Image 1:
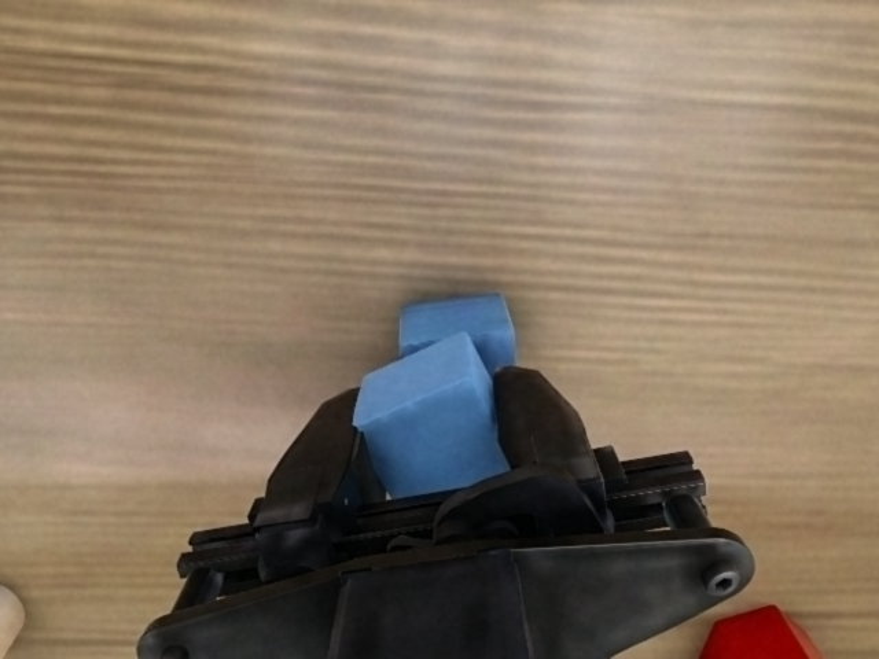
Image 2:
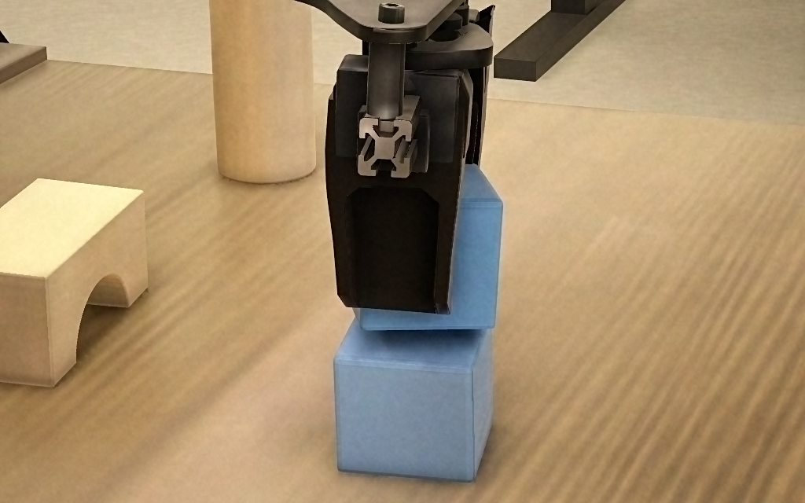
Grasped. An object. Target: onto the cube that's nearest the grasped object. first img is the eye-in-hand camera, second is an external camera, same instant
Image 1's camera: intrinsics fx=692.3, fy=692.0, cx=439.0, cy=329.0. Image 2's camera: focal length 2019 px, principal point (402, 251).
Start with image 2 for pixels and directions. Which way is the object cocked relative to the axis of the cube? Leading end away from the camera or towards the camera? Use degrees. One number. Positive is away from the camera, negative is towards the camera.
-3

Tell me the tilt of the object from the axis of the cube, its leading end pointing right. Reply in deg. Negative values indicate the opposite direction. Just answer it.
-4

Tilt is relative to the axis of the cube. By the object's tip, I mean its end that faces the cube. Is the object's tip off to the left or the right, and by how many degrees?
The left, 4°

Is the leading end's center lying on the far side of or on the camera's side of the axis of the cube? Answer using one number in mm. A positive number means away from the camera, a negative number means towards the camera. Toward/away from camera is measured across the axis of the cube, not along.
6.5

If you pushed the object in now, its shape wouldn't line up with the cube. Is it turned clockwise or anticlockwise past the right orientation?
It's turned anticlockwise past it.

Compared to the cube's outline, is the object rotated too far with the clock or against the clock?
against

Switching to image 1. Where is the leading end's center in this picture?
(438, 399)

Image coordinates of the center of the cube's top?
(461, 387)

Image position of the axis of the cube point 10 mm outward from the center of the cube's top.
(465, 406)

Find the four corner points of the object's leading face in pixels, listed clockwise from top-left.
(360, 376), (465, 328), (513, 420), (412, 464)

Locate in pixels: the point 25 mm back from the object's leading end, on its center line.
(436, 450)

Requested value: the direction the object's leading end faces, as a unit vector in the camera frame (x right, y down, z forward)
[0.01, -0.36, 0.93]

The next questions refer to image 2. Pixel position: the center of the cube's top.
(414, 332)

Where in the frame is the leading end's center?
(416, 305)

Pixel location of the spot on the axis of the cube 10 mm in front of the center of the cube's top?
(413, 287)

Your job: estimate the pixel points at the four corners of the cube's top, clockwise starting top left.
(361, 300), (494, 309), (471, 366), (329, 356)

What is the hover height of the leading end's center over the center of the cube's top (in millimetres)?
3.4 mm

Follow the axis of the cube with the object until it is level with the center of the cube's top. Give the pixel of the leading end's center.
(416, 319)

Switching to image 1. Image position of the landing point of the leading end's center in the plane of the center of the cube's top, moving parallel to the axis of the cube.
(437, 392)

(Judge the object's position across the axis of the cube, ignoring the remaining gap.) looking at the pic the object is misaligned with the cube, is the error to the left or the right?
to the left

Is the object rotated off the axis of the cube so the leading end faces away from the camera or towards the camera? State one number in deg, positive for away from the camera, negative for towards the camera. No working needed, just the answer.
3
